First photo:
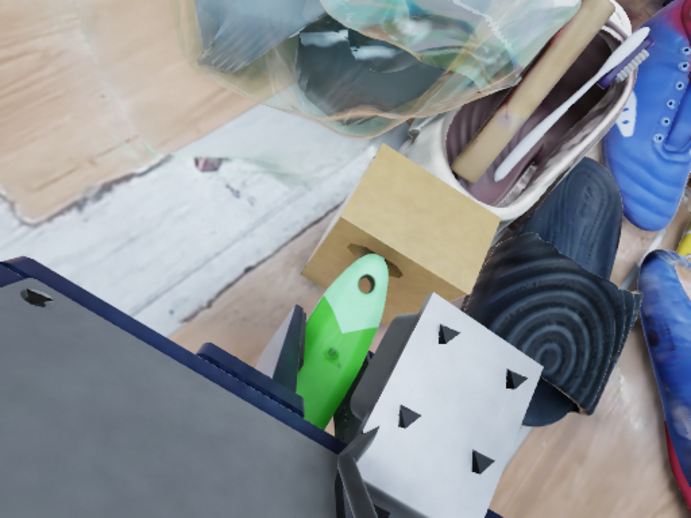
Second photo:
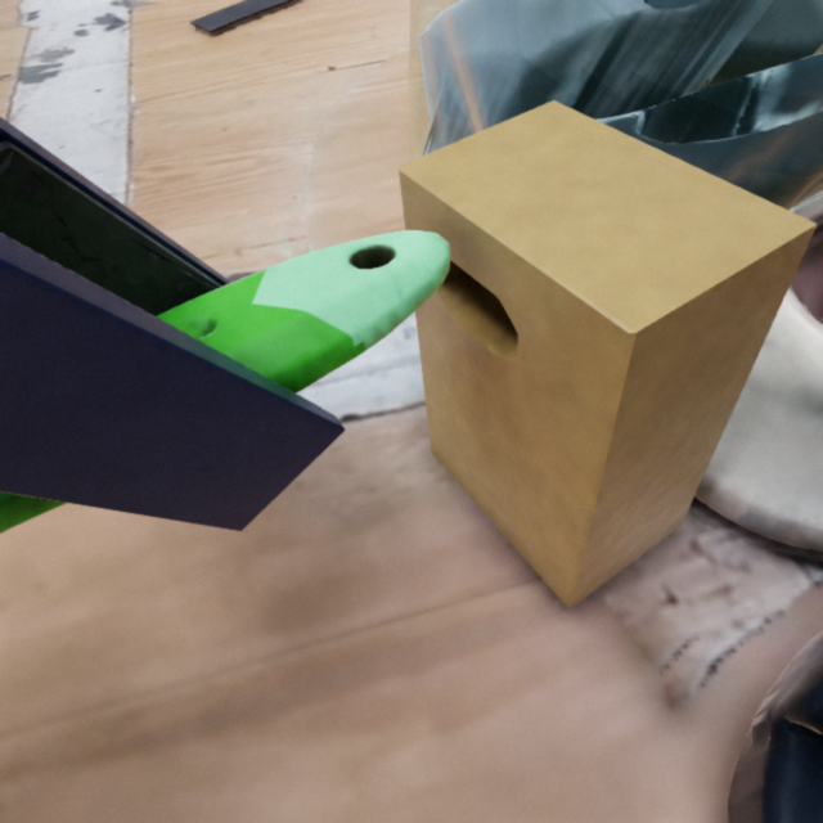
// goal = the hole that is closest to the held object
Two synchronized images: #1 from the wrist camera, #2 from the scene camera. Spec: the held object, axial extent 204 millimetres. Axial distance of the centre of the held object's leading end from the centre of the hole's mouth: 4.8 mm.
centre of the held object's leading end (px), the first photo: (378, 256)
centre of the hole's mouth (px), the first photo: (375, 261)
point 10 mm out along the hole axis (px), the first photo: (366, 278)
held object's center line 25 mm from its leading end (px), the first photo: (353, 305)
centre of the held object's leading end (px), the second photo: (444, 245)
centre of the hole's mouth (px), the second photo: (473, 308)
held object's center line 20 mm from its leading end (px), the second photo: (357, 288)
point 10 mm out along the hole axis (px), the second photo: (435, 328)
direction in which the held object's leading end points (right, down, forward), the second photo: [0.83, -0.48, 0.29]
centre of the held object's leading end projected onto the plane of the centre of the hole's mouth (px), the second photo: (464, 236)
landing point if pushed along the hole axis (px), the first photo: (383, 247)
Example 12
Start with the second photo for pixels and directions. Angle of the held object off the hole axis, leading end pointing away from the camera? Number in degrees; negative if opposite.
-0.2
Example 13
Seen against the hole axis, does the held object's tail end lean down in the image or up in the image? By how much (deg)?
0.4° down
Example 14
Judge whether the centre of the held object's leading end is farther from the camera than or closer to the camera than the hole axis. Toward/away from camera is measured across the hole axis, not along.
closer
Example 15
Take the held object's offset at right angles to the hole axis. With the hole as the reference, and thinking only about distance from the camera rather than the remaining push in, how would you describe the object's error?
Closer to the camera than the target
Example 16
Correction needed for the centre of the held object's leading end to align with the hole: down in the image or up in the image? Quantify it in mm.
14.0 mm down
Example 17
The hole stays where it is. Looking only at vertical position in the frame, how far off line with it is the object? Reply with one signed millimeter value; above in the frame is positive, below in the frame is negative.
+14.0 mm
